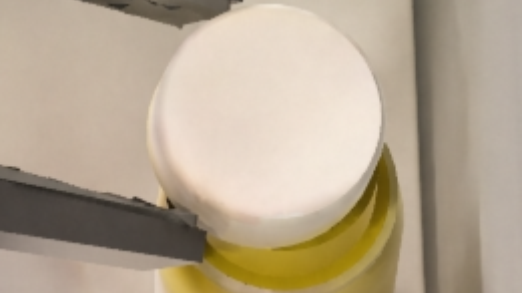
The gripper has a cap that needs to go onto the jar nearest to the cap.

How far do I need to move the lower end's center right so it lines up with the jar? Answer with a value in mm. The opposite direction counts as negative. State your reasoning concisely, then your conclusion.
Lower end at [261, 137], jar at [284, 161]
Gap along the axis ≈ 5.2 mm
Pushed straight on, it lands at [260, 151]
Its miss has a component of 25.2 px left
Scale that way ≈ 7.32 px/mm
Offset = 25.2 / 7.32 = 3.4 mm
Answer: 3.4
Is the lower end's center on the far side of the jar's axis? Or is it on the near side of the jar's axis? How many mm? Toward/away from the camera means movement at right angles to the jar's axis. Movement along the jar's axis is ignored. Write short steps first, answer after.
Lower end at [261, 137], jar at [284, 161]
Gap along the axis ≈ 5.2 mm
Pushed straight on, it lands at [260, 151]
Its miss has a component of 8.3 px to the far side
Scale that way ≈ 6.81 px/mm
Offset = 8.3 / 6.81 = 1.2 mm
Answer: 1.2 mm to the far side
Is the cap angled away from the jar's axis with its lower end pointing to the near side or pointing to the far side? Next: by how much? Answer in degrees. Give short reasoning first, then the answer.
If it were straight, the cap would be seen about 21° from end-on
It's seen about 15° from end-on
Its top leans 21 - 15 = 6° to the near side, so its lower end points to the far side
Answer: 6° to the far side
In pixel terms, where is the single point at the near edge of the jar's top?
[278, 250]
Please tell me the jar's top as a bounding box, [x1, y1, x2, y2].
[190, 74, 378, 250]
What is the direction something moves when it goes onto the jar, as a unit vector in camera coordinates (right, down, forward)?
[-0.06, 0.36, 0.93]
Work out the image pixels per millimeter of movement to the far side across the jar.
6.8
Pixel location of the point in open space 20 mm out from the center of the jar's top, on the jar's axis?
[289, 107]
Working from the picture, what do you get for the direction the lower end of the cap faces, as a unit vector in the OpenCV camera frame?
[-0.16, 0.23, 0.96]
